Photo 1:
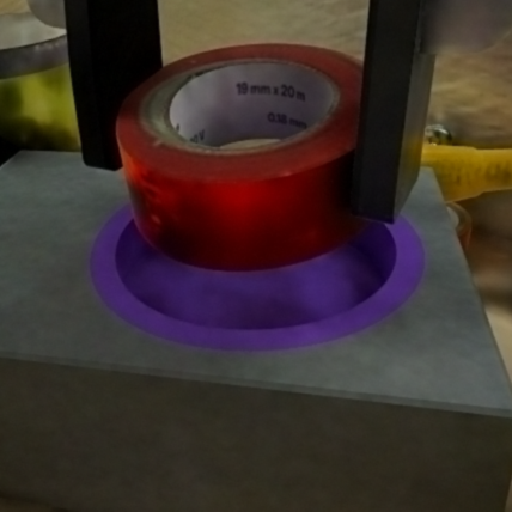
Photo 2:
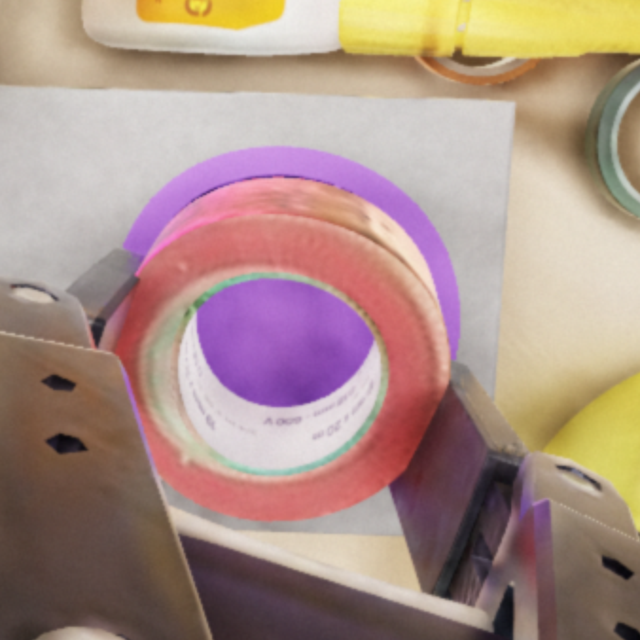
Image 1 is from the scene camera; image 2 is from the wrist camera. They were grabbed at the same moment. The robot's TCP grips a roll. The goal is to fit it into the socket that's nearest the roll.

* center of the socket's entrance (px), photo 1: (249,239)
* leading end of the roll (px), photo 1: (254,182)
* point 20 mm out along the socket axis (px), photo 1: (249,145)
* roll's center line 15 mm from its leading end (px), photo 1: (248,115)
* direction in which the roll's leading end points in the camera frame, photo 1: [0.14, 0.83, 0.54]
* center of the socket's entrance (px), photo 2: (278,330)
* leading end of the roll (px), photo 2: (282,325)
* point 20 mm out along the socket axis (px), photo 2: (278,368)
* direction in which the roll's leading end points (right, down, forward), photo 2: [0.08, -0.32, 0.94]
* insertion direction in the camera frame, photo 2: [0.02, -0.14, 0.99]
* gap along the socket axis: 1.07 cm
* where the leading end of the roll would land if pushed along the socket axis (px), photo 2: (282,307)
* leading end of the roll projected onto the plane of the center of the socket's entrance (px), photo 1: (254,229)
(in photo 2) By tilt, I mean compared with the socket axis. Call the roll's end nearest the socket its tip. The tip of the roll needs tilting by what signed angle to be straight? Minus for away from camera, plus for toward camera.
-11°
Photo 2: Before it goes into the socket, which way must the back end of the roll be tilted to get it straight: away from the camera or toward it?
The back end must be tilted 11° toward the camera.
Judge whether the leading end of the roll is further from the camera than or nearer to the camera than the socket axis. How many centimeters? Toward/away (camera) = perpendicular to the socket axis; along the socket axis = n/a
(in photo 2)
nearer, 0.42 cm
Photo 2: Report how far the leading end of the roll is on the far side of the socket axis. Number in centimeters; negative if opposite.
-0.42
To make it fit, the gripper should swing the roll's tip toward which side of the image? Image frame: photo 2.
Left
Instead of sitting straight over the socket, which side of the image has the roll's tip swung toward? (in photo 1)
Right
